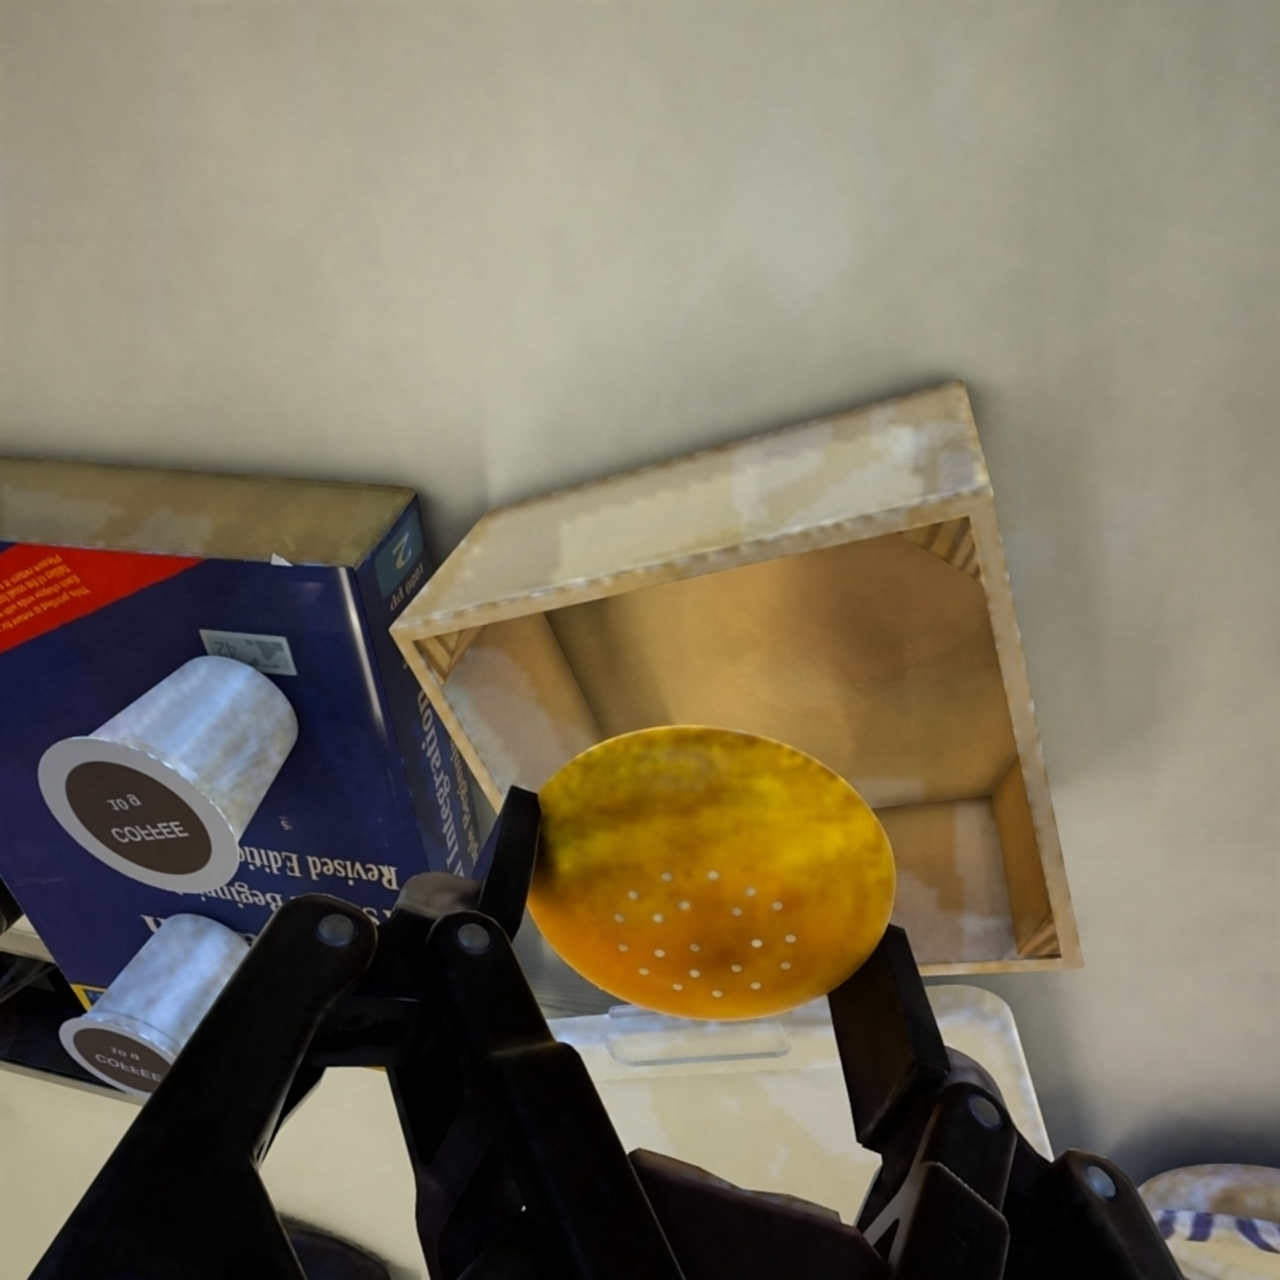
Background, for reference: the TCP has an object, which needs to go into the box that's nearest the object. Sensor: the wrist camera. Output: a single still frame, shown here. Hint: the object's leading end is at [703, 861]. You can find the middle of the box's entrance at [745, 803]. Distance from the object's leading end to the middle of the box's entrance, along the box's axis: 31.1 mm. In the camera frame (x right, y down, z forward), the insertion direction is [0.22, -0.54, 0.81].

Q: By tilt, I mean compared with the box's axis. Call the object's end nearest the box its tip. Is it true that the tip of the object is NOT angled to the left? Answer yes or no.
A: no

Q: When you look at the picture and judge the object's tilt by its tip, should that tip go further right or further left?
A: The tip should go further right.

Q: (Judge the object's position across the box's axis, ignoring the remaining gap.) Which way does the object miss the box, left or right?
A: left

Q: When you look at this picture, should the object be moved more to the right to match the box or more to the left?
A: right

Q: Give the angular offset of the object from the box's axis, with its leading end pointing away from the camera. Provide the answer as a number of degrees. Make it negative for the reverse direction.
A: 1

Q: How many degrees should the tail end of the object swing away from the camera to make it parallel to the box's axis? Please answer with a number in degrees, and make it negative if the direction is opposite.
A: 1

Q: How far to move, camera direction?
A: 11.7 mm away from the camera.

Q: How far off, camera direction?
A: 11.7 mm too close to the camera.

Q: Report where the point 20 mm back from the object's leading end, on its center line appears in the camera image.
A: [695, 943]

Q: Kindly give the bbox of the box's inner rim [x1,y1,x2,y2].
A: [412, 511, 1063, 981]

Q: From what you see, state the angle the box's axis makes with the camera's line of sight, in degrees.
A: 44°

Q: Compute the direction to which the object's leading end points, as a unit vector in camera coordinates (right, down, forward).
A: [0.14, -0.54, 0.83]

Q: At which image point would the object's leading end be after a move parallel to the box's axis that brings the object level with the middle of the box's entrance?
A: [725, 761]

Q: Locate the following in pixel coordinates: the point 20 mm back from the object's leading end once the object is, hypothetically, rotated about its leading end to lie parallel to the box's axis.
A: [686, 942]

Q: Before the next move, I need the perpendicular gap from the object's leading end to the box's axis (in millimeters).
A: 13.4 mm
